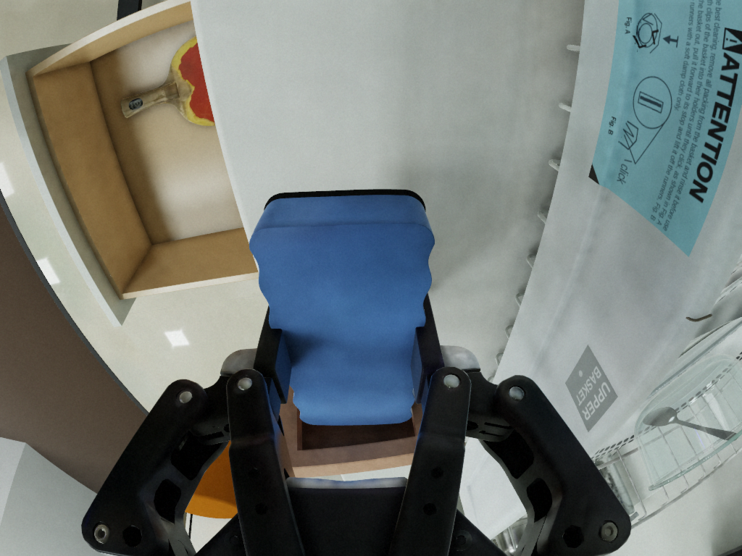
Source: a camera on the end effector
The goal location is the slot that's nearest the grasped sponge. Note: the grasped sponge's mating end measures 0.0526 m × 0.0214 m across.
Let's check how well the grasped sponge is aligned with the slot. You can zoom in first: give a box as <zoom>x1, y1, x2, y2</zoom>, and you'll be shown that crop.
<zoom>180, 170, 520, 510</zoom>
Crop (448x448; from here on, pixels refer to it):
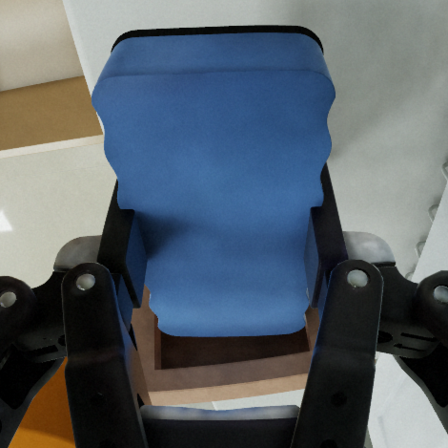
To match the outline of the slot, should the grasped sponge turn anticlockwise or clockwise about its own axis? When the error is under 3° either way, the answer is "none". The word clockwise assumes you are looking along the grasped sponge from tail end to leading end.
Anticlockwise
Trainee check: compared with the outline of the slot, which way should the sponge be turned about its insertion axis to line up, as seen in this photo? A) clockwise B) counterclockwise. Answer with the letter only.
B
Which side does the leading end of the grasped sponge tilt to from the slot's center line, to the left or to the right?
Left
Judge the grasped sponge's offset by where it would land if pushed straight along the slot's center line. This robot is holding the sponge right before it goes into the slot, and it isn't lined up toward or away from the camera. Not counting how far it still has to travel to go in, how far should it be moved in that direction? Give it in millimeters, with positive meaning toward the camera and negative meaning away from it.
+6.4 mm
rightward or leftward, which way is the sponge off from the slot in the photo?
rightward
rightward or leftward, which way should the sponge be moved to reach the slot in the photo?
leftward
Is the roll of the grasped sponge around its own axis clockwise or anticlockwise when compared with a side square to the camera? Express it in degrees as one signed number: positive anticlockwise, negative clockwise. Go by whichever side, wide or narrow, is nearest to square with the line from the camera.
-4
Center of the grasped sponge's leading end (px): [233, 312]
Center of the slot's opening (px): [229, 331]
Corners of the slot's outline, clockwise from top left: [154, 310], [300, 290], [313, 350], [153, 370]
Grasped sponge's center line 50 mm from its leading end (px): [225, 223]
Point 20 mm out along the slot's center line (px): [222, 303]
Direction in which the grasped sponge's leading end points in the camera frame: [0.01, 0.79, 0.61]
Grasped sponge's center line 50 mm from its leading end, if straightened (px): [212, 224]
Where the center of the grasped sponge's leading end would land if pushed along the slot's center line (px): [233, 315]
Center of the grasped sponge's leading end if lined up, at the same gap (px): [229, 328]
